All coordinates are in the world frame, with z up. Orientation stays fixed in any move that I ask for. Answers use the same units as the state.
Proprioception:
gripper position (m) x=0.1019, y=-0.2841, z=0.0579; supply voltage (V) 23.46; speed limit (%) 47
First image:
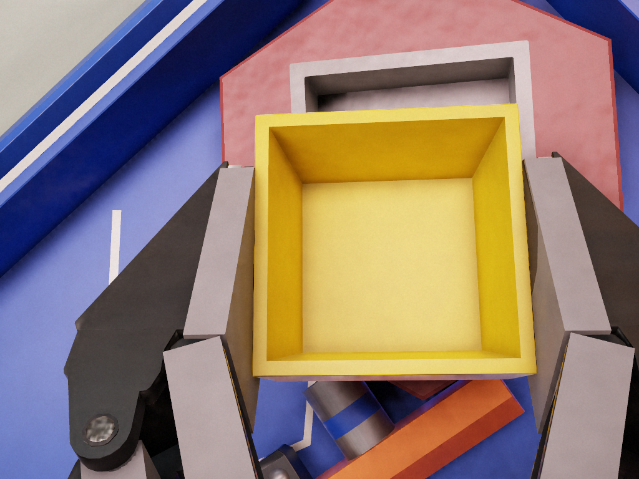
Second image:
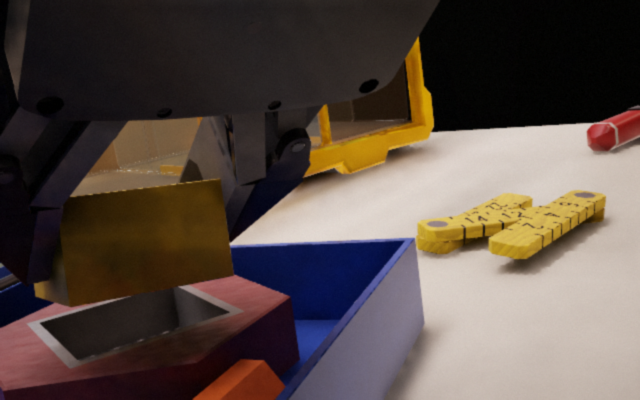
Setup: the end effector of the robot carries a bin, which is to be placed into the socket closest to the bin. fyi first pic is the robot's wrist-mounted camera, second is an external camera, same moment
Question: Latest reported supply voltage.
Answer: 23.46 V
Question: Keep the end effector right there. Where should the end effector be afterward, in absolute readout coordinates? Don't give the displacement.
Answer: x=0.1019, y=-0.2841, z=0.0579
